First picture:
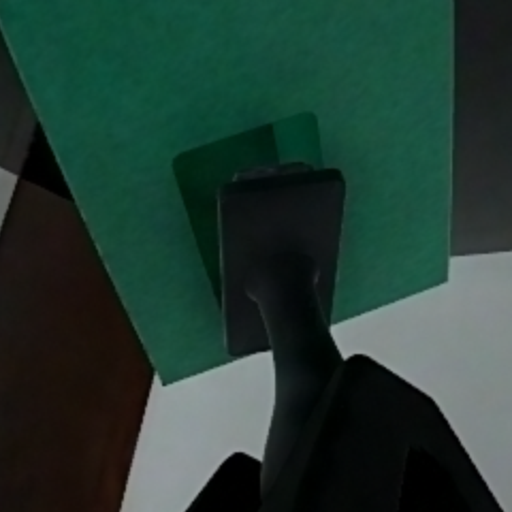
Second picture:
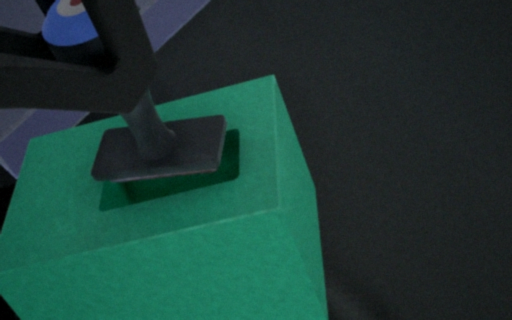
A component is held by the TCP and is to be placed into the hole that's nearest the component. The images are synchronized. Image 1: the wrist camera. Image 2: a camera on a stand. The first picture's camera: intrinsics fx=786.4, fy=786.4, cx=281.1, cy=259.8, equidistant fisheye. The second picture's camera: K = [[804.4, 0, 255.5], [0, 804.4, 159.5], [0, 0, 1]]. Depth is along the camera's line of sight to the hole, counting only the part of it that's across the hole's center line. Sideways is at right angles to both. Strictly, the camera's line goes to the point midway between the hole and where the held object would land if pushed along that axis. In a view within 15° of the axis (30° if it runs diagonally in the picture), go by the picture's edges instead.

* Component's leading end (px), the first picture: (270, 240)
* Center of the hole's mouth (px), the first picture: (265, 230)
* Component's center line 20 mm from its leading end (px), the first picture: (299, 336)
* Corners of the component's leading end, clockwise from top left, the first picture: (230, 168), (312, 157), (302, 299), (234, 310)
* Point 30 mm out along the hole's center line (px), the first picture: (331, 371)
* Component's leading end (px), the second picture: (167, 163)
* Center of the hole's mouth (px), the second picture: (170, 169)
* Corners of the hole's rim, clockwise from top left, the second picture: (107, 161), (239, 127), (239, 178), (97, 212)
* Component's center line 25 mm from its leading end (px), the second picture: (134, 104)
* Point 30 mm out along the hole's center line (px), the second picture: (129, 90)
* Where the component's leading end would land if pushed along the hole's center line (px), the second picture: (170, 169)
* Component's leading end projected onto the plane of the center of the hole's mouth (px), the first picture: (265, 231)
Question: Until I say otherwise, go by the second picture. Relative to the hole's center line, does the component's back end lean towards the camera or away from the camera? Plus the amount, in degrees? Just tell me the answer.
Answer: 6° towards
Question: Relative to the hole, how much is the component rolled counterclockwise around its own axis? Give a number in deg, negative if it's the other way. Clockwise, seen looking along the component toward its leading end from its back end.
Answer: -9
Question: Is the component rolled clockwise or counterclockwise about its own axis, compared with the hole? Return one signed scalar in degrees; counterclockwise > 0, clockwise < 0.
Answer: -9
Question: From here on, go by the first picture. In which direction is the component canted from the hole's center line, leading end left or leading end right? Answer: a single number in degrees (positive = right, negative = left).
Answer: 6
